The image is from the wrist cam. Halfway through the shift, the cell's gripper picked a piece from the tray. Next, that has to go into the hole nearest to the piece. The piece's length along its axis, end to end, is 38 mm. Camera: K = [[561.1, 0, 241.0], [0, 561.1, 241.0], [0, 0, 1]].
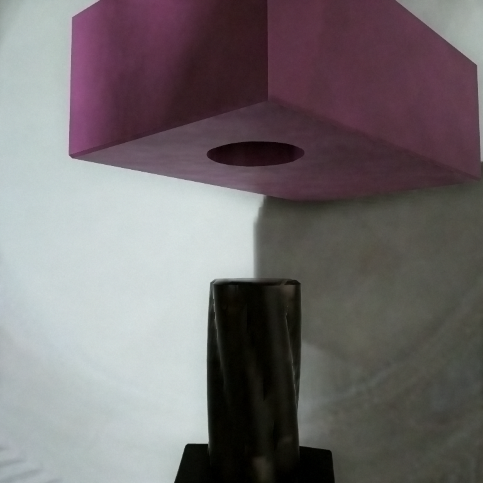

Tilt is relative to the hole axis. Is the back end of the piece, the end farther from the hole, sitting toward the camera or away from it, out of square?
Away from it
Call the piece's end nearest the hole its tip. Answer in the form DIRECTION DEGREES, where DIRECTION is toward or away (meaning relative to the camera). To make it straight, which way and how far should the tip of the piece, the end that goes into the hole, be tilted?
away 3
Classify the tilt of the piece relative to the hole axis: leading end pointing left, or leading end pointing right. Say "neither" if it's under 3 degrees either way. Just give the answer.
neither
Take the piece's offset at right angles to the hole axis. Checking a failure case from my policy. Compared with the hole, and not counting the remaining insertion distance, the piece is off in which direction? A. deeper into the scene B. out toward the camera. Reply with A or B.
B
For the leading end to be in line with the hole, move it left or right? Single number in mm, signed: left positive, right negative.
0
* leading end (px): x=254, y=279
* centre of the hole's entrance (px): x=255, y=155
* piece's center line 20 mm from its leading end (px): x=254, y=403
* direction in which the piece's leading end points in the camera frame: [0.00, -1.00, 0.03]
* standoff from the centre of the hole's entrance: 21 mm
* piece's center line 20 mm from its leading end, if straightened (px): x=255, y=405
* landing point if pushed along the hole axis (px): x=254, y=151
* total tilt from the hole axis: 3 degrees
